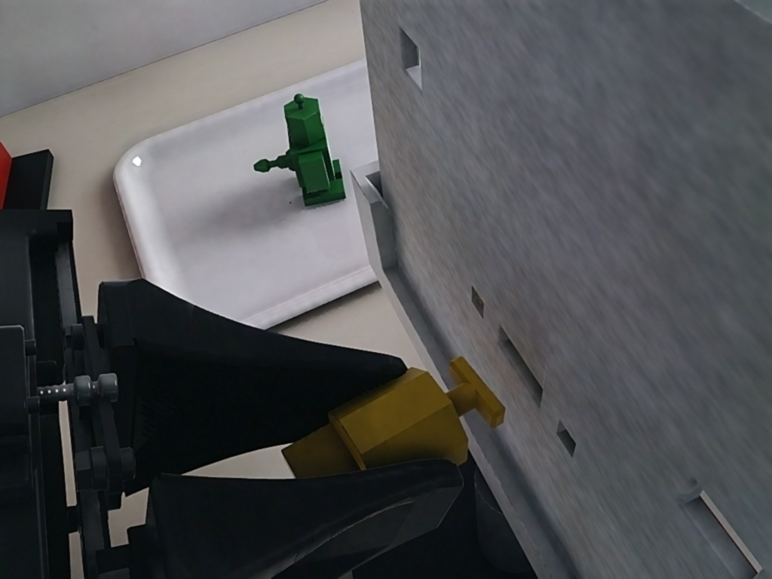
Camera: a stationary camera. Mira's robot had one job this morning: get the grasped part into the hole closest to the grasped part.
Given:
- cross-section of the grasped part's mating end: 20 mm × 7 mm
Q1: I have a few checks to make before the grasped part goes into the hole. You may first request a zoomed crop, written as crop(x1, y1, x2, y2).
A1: crop(270, 200, 580, 510)
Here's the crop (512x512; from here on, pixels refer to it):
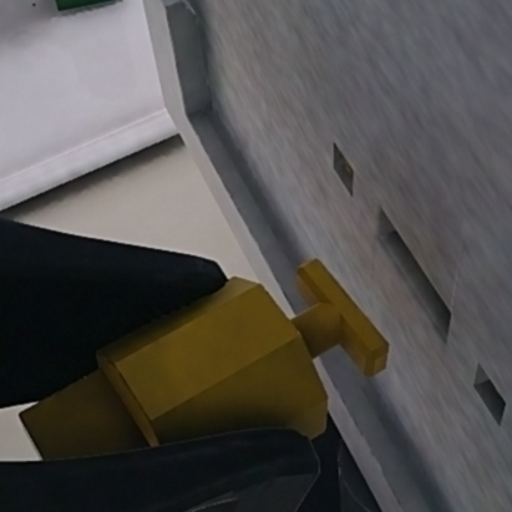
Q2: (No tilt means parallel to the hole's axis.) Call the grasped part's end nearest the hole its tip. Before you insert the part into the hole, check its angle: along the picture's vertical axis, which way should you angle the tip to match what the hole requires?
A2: Down
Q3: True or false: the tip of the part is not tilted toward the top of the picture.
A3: False
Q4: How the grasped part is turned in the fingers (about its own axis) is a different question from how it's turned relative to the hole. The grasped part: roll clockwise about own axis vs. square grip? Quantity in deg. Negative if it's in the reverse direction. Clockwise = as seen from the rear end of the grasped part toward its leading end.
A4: 1
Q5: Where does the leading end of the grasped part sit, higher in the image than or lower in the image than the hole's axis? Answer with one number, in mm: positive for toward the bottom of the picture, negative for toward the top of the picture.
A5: 2.0
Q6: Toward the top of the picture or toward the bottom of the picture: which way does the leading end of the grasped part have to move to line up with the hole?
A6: up
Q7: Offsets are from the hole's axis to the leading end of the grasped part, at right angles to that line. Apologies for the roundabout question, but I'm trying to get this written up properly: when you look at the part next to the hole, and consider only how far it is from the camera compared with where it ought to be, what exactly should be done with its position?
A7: Move it closer to the camera
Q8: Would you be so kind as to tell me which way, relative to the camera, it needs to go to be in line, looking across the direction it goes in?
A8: Toward the camera
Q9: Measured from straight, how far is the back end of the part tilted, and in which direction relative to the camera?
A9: 6°, toward the camera
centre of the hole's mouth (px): (410, 272)
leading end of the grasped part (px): (352, 309)
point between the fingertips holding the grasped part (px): (238, 393)
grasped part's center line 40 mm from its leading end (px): (130, 437)
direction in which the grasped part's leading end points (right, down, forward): [0.86, -0.43, 0.30]
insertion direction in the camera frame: [0.92, -0.34, 0.18]
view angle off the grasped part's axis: 70 deg
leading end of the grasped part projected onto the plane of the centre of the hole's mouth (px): (409, 287)
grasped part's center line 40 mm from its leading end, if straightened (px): (113, 406)
